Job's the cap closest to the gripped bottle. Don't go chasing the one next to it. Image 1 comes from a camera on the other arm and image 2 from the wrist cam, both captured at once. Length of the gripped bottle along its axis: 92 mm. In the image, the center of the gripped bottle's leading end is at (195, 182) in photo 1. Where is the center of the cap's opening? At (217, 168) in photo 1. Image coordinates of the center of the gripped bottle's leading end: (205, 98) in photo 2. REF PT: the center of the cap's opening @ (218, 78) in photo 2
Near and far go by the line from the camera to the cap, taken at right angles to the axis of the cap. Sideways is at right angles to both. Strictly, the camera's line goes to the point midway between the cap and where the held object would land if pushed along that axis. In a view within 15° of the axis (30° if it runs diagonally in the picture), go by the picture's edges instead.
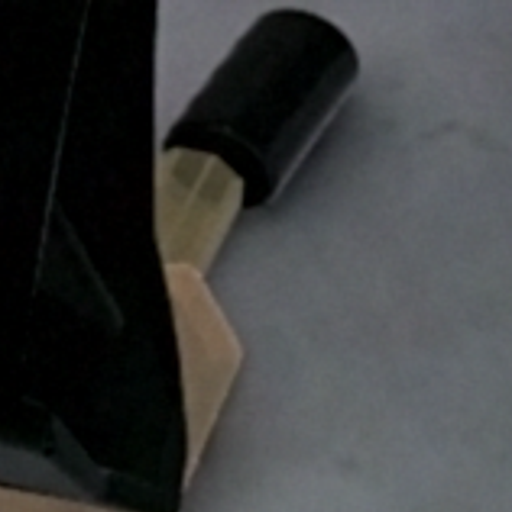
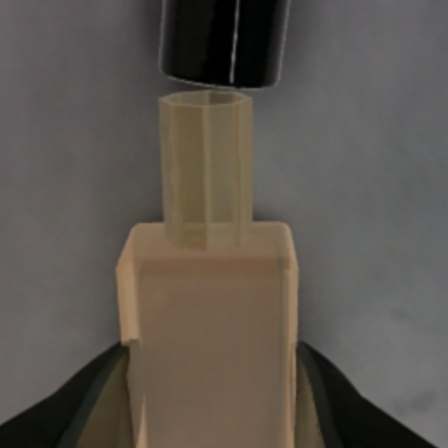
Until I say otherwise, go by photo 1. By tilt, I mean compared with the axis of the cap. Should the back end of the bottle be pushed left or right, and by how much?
Left, 5°

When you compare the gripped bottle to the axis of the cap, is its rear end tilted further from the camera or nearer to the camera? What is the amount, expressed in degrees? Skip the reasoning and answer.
nearer, 5°

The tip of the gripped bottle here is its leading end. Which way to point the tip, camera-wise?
Toward the camera.

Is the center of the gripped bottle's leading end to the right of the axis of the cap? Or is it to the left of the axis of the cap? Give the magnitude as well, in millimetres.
left, 2 mm

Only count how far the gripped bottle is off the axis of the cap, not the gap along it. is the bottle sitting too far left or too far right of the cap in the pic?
too far left
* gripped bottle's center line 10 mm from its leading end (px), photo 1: (171, 226)
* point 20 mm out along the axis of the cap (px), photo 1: (156, 257)
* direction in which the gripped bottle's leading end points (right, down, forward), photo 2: [-0.01, -0.94, -0.35]
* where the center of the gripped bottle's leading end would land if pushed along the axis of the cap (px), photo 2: (207, 77)
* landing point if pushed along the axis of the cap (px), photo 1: (206, 167)
